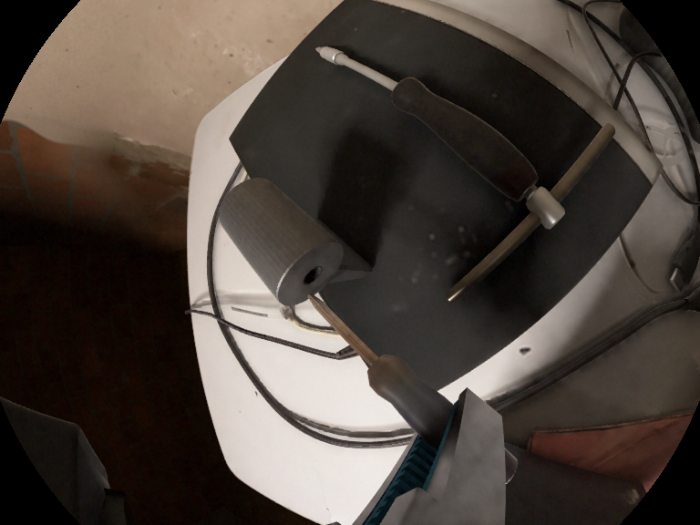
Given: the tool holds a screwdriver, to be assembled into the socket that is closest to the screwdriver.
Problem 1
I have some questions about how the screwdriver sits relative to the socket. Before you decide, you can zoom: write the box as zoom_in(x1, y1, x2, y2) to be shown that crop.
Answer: zoom_in(260, 250, 380, 370)
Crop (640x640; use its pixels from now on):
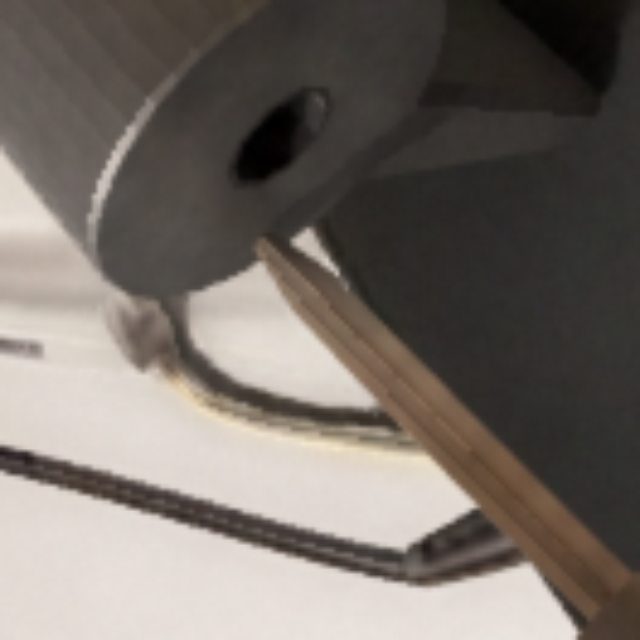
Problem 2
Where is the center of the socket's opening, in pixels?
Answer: (280, 138)
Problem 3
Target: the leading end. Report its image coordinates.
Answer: (261, 237)
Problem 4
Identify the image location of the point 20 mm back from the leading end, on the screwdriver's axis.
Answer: (447, 430)
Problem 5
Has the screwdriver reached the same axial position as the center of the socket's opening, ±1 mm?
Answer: yes
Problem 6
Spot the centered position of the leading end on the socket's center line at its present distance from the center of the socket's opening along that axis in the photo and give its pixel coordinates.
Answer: (282, 140)
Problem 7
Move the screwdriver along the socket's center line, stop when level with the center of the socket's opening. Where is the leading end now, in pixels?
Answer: (259, 236)
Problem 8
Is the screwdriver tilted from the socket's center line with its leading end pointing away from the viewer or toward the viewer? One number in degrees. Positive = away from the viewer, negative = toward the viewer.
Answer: +4
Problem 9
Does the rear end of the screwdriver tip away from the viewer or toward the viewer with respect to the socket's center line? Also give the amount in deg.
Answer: toward, 4°
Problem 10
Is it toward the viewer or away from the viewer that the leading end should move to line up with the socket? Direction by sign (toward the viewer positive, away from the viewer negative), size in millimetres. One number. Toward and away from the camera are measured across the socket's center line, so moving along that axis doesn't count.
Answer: +9.4
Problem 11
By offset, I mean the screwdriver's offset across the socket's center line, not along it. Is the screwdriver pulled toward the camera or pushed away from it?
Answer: pushed
